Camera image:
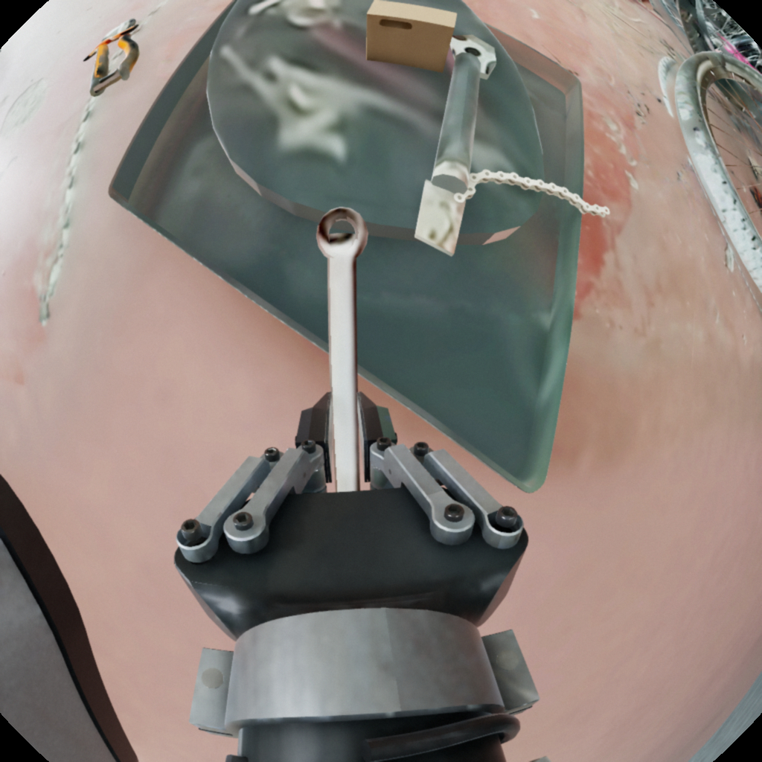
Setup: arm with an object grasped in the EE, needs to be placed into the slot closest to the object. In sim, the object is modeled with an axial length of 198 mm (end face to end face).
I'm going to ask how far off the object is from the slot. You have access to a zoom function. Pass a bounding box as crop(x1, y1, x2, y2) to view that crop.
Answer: crop(170, 0, 640, 470)
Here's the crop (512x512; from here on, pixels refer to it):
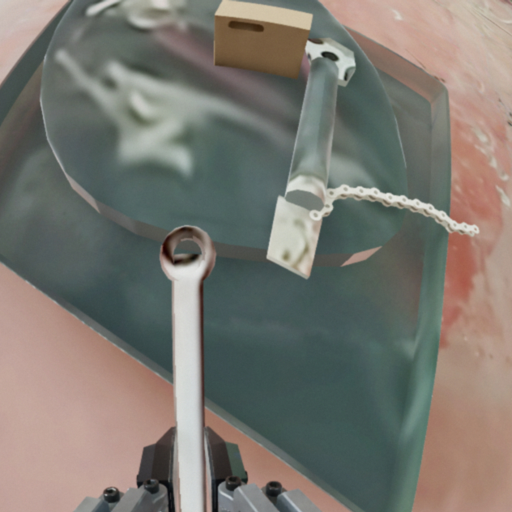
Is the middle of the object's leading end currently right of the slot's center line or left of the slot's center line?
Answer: Right
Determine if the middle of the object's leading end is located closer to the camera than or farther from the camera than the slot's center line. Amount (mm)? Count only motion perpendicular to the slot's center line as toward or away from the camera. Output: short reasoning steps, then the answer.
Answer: Leading end at (187, 224), slot at (245, 26)
Gap along the axis ≈ 202.2 mm
Pushed straight in, it lands at (257, 14)
Its miss has a component of 14.5 px closer to the camera
Scale that way ≈ 0.99 px/mm
Offset = 14.5 / 0.99 = 14.6 mm
Final answer: 14.6 mm closer
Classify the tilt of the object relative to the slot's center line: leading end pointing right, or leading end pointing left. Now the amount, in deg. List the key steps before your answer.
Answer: Leading end at (187, 224)
50 mm back along its center line: (187, 329)
If it were straight, that would be at (162, 324)
The difference has a component of 26.3 px right
At about 2.21 px/mm, that's 26.3 / 2.21 = 11.9 mm
Its back end leans asin(11.9 / 50) = 14° that way, so its leading end points left
Final answer: 14° left
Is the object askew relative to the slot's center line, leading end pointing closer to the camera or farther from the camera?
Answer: Closer
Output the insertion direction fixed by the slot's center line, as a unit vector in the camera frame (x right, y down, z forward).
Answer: [0.20, -0.98, 0.01]
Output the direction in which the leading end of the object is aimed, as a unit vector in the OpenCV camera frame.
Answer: [0.00, -0.97, -0.23]
